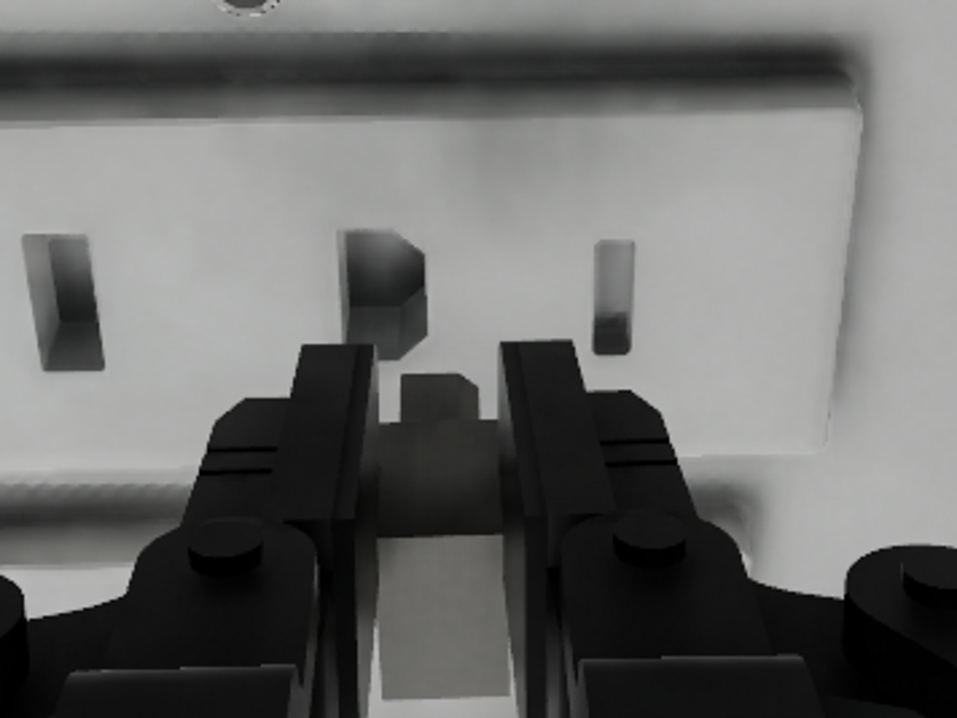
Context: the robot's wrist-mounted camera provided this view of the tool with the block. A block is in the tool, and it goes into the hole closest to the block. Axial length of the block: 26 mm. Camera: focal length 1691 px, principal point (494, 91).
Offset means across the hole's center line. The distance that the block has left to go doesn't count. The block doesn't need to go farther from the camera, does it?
No, it doesn't.

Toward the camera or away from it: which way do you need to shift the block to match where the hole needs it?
Toward

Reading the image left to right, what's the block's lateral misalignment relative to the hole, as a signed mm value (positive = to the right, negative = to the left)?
+7 mm

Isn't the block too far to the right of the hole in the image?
Yes
